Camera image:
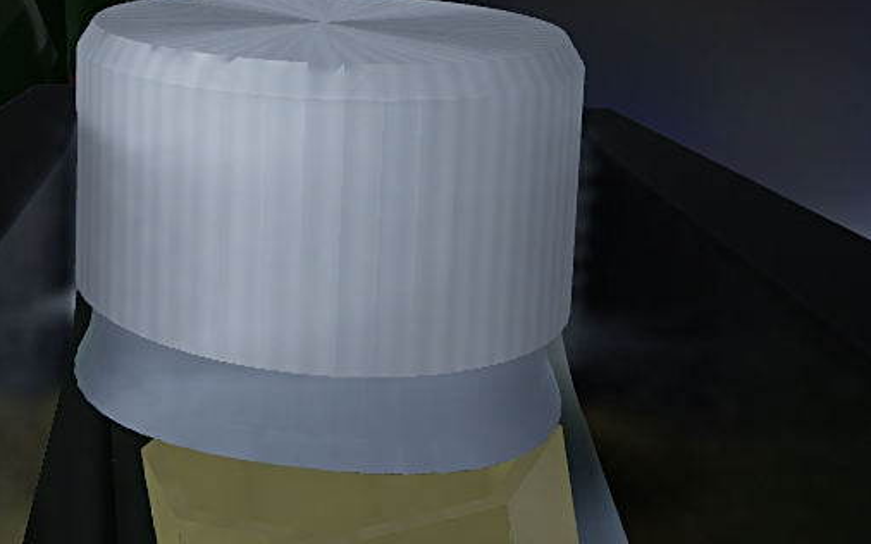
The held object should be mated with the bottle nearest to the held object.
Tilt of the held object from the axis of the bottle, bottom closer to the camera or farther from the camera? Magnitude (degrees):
1° farther

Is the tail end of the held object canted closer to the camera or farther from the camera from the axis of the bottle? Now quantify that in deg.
1° closer

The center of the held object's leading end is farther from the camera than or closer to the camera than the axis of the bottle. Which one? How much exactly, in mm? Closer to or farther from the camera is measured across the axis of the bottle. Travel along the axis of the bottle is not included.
2.5 mm farther

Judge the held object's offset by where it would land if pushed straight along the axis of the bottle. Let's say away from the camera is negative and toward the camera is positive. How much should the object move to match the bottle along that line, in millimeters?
+2.5 mm

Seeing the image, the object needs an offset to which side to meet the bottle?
The right

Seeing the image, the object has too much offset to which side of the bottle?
The left

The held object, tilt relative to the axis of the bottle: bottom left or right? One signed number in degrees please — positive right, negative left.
-11

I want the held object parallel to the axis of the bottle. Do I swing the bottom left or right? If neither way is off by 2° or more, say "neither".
Right
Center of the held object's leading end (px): x=311, y=359
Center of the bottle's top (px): x=342, y=437
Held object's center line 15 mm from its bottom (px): x=317, y=170
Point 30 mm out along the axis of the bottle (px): x=279, y=51
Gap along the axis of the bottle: 5.4 mm
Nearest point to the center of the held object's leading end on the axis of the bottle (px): x=331, y=369
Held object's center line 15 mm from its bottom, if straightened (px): x=280, y=171
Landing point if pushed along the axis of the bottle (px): x=322, y=425
